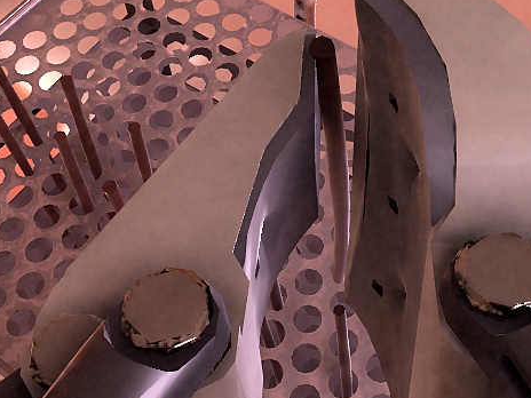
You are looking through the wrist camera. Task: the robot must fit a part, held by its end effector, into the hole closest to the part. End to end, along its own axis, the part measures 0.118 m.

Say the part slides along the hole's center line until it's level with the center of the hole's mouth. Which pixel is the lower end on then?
(343, 348)
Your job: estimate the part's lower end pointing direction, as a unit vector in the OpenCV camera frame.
[0.01, 0.47, 0.88]
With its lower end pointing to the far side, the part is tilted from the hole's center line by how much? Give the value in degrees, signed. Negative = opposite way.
+11.8
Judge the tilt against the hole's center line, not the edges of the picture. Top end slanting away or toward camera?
toward
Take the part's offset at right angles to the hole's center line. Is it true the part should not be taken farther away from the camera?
No
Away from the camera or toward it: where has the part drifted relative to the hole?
Toward it
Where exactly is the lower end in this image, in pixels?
(339, 277)
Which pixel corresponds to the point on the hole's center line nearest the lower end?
(339, 271)
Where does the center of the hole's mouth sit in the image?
(343, 342)
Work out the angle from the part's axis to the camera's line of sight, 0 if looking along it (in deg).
13.3°
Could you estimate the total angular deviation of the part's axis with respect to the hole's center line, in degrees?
11.8°
